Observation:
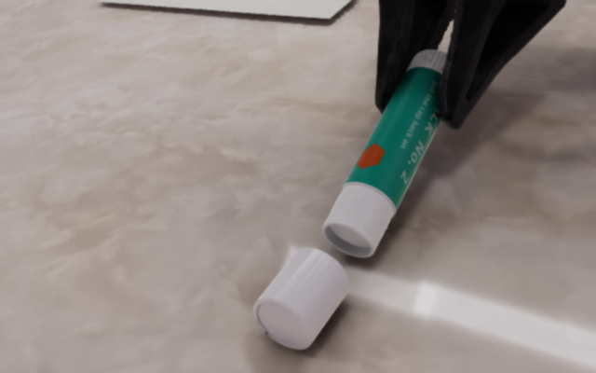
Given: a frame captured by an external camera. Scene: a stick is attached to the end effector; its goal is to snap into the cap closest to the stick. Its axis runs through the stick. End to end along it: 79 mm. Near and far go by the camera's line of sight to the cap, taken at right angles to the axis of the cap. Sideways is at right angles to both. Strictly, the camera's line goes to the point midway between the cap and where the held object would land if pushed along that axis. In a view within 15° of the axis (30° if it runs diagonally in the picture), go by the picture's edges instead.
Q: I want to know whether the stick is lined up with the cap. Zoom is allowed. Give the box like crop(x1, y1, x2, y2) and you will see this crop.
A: crop(190, 40, 500, 350)
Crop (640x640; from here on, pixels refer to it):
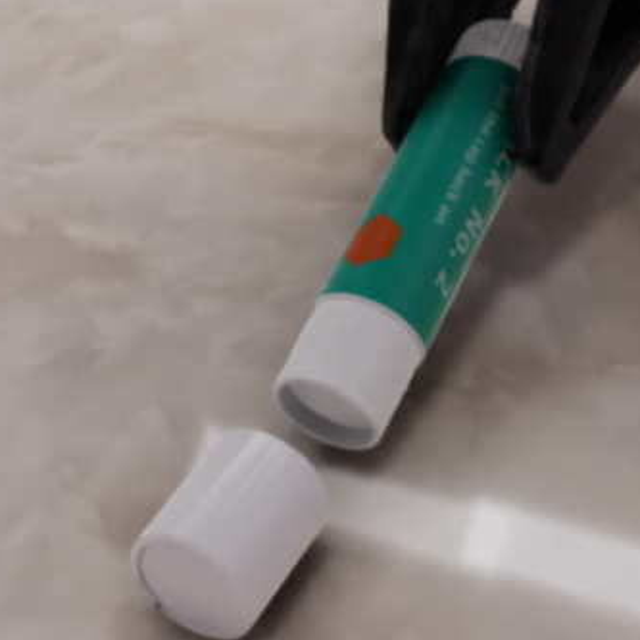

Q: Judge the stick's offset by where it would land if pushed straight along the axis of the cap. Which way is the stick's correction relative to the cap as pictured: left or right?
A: Left

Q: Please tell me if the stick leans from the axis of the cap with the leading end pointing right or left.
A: Right

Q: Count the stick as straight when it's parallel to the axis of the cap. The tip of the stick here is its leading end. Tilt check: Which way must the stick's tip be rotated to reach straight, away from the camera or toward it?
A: The tip must be rotated 13° toward the camera.

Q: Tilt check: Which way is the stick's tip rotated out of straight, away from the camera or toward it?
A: The tip is rotated 13° away from the camera.

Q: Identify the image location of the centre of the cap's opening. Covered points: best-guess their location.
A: (269, 482)

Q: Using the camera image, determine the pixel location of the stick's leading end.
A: (324, 415)

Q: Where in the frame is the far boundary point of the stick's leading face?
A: (308, 434)

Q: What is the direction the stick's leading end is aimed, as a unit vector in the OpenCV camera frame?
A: [-0.45, 0.76, -0.47]

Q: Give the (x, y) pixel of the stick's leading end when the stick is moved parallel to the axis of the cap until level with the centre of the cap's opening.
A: (273, 484)

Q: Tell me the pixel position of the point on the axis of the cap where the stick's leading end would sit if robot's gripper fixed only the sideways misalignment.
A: (321, 413)

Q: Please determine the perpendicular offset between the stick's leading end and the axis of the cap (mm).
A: 1
